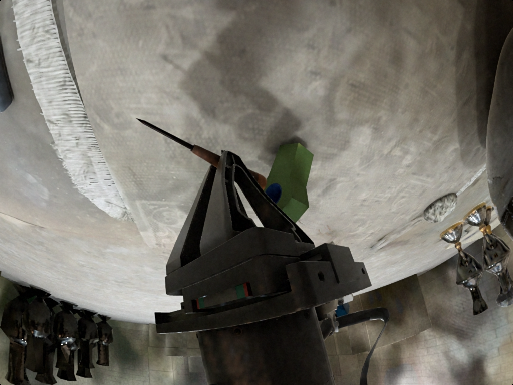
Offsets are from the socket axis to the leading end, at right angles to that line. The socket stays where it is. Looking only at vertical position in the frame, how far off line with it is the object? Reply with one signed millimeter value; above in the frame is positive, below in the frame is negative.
+3 mm
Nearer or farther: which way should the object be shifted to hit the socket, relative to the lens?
Farther
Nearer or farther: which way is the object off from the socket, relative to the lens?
Nearer
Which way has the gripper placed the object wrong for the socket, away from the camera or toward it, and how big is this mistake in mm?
Toward the camera, 4 mm.
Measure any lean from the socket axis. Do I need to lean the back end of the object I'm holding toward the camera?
No.
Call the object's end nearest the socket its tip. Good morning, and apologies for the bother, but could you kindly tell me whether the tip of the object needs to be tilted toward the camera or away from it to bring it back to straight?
Toward
